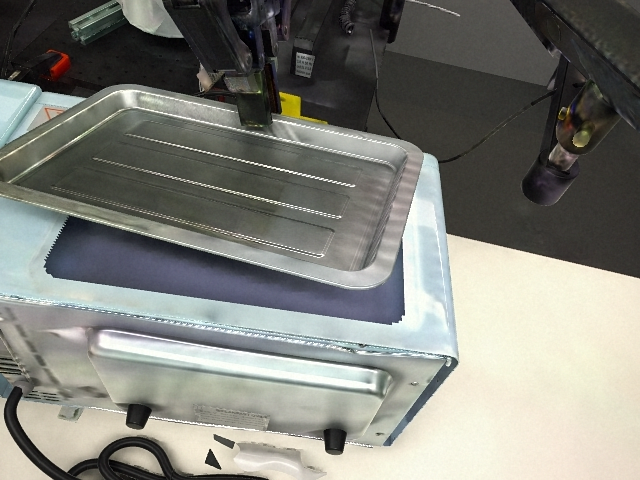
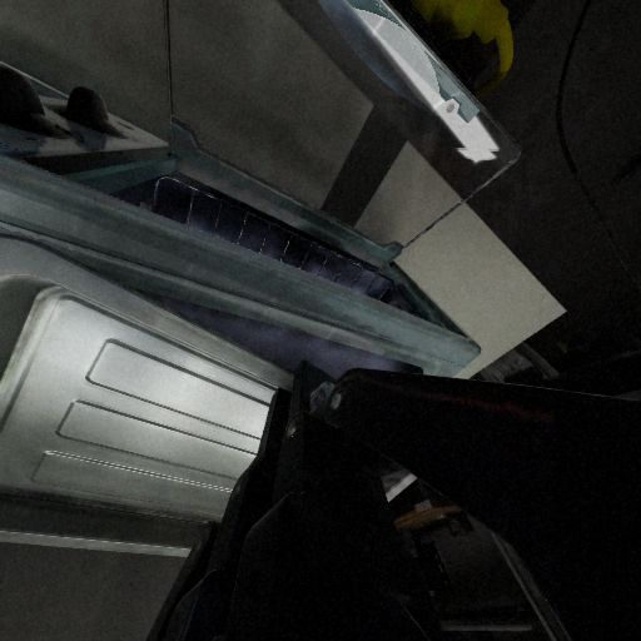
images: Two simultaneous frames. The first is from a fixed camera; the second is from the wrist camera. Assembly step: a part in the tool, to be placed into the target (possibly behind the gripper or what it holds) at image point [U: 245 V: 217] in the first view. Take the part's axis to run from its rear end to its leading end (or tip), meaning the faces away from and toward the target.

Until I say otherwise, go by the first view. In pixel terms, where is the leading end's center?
(217, 177)

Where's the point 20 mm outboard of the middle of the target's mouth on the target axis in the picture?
(246, 196)

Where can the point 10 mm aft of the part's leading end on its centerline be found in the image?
(216, 163)

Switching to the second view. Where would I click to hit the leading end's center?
(230, 459)

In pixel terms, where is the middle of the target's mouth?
(264, 398)

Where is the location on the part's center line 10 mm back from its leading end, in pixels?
(227, 477)

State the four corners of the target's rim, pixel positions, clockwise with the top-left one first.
(52, 261), (431, 368), (341, 447), (79, 431)

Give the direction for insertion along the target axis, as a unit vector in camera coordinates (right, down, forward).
[-0.15, -0.63, 0.77]

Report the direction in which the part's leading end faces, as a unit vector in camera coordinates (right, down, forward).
[-0.19, -0.42, 0.89]

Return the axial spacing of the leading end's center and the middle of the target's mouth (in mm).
38.8 mm

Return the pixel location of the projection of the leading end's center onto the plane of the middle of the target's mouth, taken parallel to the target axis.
(239, 399)

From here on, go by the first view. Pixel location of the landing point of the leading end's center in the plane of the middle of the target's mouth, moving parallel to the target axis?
(218, 219)

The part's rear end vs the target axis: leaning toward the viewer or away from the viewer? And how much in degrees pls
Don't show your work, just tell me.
Away, 14 deg

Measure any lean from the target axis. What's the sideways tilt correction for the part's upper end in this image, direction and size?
Right, 2°

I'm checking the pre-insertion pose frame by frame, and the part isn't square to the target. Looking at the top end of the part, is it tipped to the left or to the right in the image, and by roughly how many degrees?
To the left, about 2°

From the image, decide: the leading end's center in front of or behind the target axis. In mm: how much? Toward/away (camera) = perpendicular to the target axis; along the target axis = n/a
In front, 2.2 mm

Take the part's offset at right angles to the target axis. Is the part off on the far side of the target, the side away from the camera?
No

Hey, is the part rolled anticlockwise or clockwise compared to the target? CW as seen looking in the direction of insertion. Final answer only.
Clockwise
